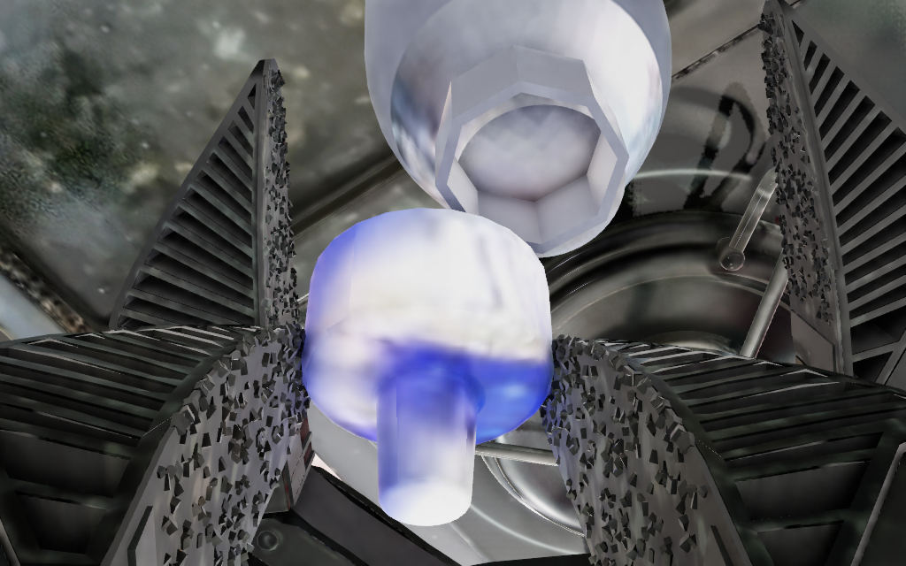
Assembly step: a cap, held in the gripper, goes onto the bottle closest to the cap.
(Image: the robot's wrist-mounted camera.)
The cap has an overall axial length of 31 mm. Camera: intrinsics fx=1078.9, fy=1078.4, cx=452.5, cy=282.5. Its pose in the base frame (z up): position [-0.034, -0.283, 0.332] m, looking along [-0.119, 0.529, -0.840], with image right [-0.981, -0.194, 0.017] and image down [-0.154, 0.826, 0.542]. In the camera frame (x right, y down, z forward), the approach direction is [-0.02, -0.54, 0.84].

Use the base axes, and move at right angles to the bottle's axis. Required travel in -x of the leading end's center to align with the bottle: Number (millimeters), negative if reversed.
10.4
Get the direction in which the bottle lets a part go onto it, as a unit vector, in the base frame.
[0.00, 0.00, -1.00]
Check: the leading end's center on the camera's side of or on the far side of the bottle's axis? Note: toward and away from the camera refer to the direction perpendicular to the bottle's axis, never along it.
Far side
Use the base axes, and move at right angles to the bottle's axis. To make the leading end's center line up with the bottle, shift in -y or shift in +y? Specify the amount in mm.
-y, 14.8 mm
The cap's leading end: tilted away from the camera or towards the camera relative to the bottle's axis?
Towards
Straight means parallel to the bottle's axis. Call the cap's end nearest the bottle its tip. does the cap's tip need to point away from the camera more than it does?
yes
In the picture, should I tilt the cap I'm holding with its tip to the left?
Yes
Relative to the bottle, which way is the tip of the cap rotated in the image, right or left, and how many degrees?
Right, 2 degrees
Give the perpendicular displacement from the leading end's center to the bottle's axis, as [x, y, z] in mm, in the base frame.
[-10.4, -14.8, 0.0]
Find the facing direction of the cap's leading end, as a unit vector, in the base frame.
[0.03, -0.27, -0.96]
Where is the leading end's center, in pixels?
(429, 289)
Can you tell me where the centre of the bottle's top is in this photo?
(531, 171)
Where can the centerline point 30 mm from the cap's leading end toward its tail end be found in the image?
(424, 497)
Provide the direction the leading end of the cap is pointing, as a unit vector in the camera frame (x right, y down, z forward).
[0.00, -0.75, 0.66]
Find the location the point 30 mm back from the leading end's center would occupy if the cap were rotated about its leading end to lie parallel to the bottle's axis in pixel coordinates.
(429, 447)
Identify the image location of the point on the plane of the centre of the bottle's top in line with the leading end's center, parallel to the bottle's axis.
(429, 256)
